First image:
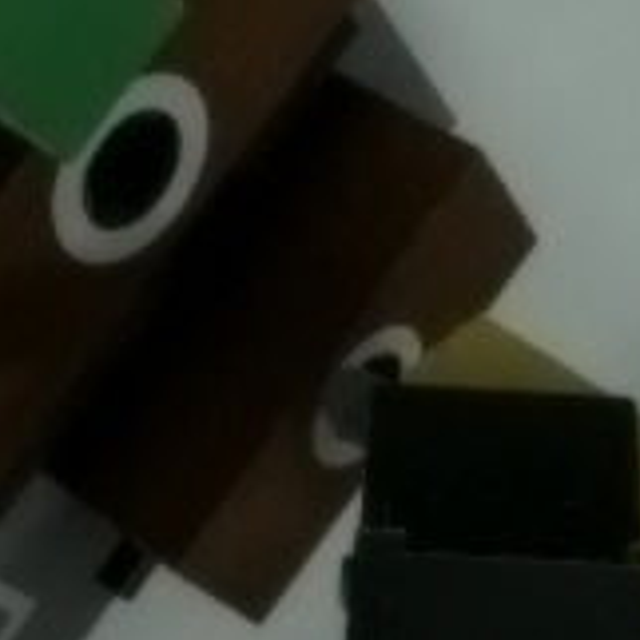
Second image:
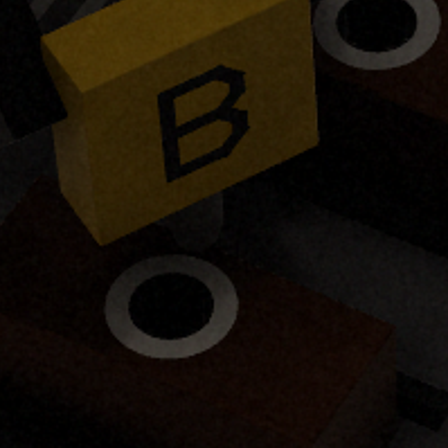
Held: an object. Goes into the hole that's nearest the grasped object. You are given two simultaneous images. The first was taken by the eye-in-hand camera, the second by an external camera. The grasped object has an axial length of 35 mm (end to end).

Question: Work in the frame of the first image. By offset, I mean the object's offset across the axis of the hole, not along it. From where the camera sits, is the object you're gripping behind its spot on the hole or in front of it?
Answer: In front
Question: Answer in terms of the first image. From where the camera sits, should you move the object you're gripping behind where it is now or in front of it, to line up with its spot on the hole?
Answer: Behind
